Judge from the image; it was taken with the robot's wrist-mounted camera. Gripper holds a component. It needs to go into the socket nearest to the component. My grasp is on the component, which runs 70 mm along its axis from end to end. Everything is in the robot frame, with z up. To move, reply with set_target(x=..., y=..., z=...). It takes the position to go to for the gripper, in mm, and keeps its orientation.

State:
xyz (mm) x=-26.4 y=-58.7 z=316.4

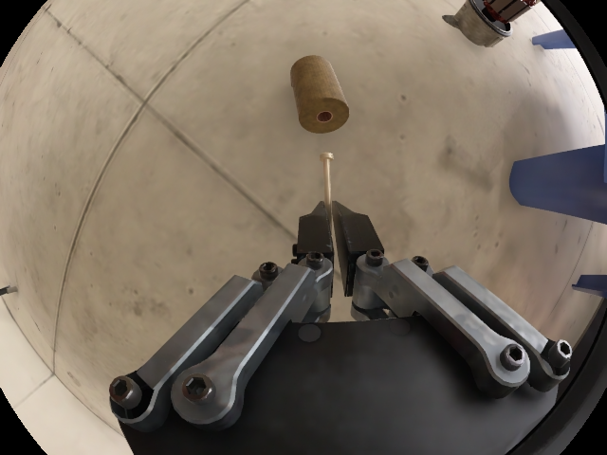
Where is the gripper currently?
x=-26.4 y=-58.7 z=316.4
